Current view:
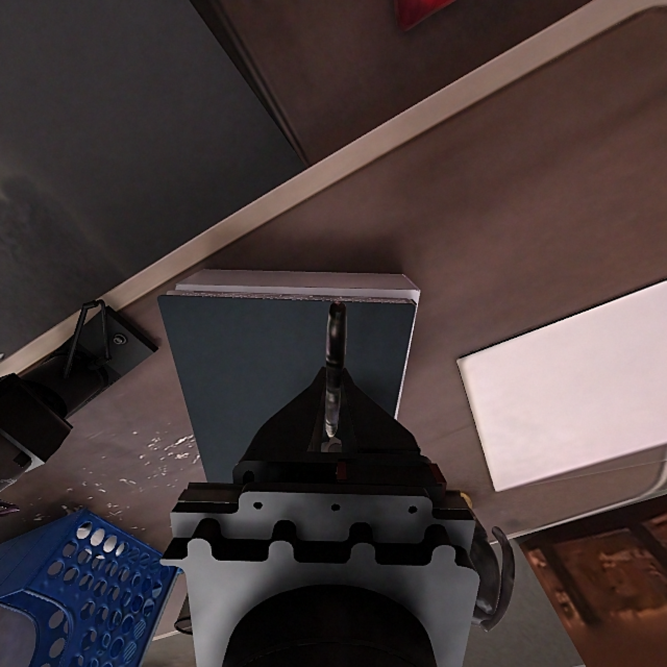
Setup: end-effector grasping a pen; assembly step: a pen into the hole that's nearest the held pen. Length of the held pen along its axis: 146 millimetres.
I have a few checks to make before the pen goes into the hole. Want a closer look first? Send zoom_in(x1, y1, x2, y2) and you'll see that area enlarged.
zoom_in(300, 370, 410, 480)
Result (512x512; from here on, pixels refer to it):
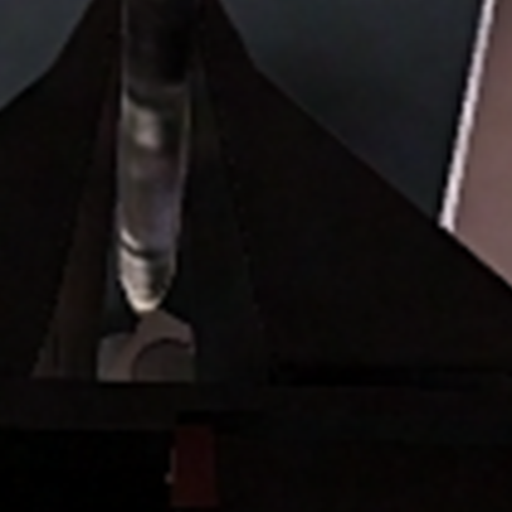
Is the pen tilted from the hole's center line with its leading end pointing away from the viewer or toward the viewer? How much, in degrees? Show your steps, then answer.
Leading end at [144, 305]
50 mm back along its center line: [151, 175]
If it were straight, that would be at [152, 151]
The difference has a component of 23.3 px toward the viewer
At about 5.56 px/mm, that's 23.3 / 5.56 = 4.2 mm
Its rear end leans asin(4.2 / 50) = 5° that way, so its leading end points away from the viewer
Final answer: 5 deg away
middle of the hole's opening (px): [169, 376]
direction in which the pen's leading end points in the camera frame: [-0.03, 0.69, 0.73]
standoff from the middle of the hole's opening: 32.2 mm
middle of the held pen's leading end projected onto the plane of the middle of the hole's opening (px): [140, 383]
